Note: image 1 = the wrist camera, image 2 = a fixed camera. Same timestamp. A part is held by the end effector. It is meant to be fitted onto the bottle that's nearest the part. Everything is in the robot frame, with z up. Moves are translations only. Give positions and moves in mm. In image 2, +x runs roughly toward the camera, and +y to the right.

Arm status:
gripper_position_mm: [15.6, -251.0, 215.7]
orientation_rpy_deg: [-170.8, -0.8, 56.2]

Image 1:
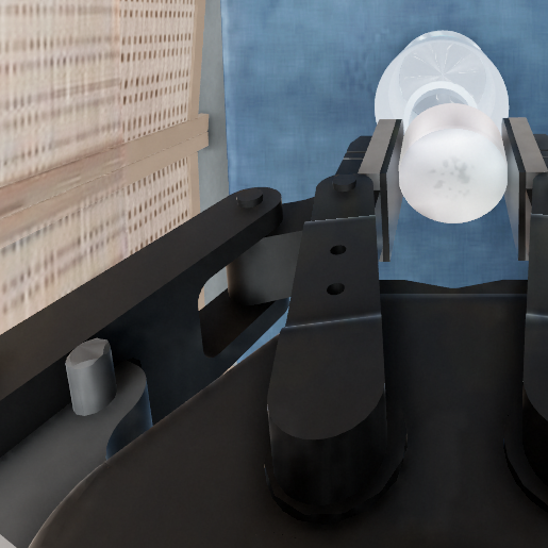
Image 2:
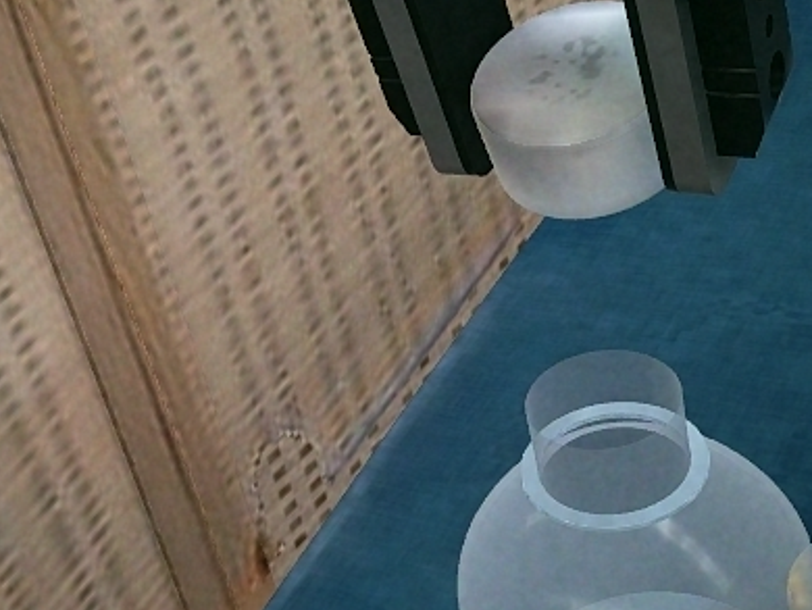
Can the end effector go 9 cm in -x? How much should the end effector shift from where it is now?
[-90.0, 0.0, 0.0]
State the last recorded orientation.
[-170.8, -0.8, 56.2]
